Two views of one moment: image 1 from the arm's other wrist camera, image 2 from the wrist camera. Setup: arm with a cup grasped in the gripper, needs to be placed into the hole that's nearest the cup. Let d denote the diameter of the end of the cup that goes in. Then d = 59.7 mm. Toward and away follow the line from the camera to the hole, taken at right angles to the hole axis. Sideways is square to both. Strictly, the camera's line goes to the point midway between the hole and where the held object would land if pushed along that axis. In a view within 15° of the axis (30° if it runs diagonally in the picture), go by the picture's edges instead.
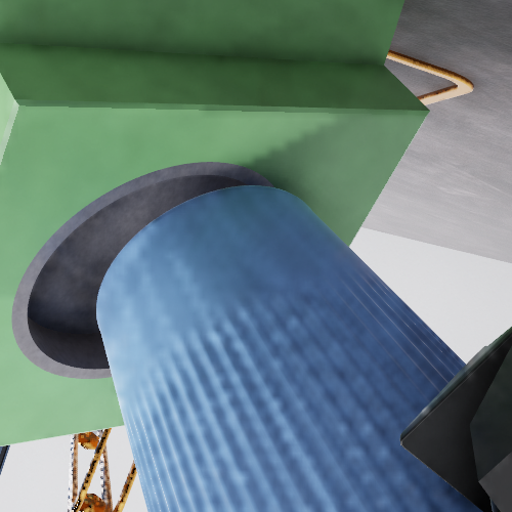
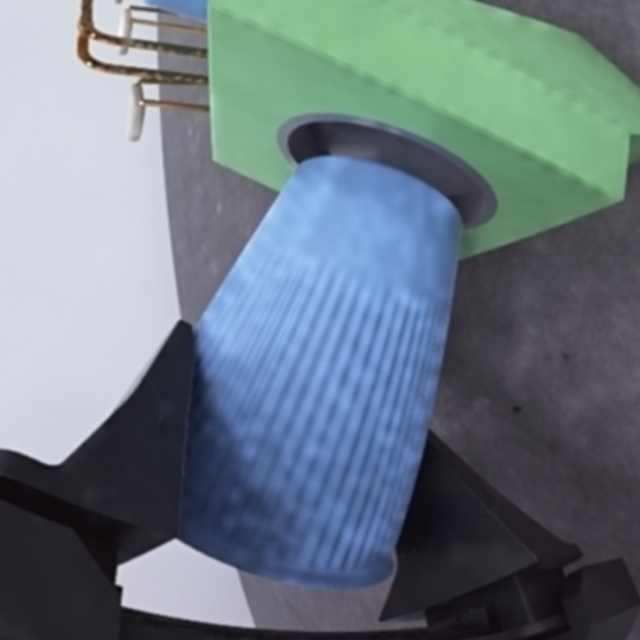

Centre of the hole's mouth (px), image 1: (154, 278)
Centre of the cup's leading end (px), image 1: (207, 273)
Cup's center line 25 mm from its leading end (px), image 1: (253, 353)
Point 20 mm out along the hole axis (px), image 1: (192, 342)
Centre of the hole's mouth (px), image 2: (383, 180)
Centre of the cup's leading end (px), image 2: (377, 202)
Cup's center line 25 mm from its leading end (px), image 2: (351, 272)
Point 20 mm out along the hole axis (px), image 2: (360, 240)
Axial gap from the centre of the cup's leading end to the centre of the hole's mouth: 3 mm
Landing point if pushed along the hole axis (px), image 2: (380, 195)
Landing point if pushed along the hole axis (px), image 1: (202, 265)
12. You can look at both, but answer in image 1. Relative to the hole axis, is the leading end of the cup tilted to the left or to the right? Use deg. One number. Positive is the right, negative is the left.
2
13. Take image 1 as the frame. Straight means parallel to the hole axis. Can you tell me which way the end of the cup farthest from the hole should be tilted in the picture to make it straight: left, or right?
Right
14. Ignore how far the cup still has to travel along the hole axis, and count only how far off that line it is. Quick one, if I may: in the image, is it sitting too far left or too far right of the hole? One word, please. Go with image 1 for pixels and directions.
right
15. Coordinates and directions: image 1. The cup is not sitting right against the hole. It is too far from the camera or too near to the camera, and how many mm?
Too far from the camera, by 6 mm.
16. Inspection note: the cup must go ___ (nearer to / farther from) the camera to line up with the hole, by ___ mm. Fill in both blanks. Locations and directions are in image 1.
Nearer to, 6 mm
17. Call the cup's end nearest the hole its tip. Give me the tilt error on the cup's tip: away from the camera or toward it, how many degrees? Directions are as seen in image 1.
Away from the camera, 2°
